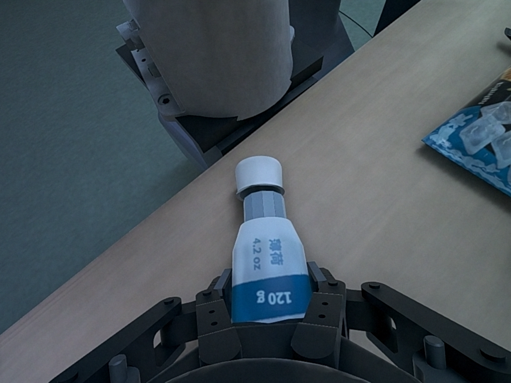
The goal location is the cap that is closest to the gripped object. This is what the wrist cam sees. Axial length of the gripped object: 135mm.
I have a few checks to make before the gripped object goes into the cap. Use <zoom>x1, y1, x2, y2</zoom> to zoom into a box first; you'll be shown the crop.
<zoom>170, 120, 370, 320</zoom>
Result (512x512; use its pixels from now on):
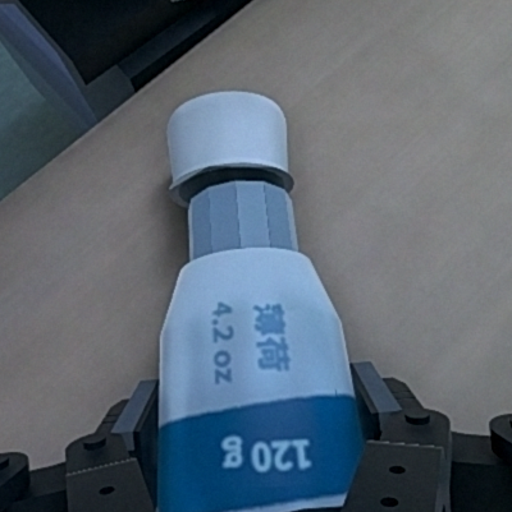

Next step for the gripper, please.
Swing the gripped object's tail end 6° away from the camera, pivoting on its leading end. Shift the gripped object 2.2 mm left. Then push it straight in.

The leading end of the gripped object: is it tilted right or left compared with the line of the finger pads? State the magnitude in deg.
0°
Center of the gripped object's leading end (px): (239, 205)
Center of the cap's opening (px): (231, 189)
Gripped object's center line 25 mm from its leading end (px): (246, 280)
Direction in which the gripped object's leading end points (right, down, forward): [-0.06, -0.86, 0.50]
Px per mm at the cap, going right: 3.1
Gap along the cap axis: 5.6 mm
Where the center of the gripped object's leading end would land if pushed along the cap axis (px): (238, 189)
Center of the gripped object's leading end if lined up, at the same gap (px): (232, 206)
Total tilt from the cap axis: 6°
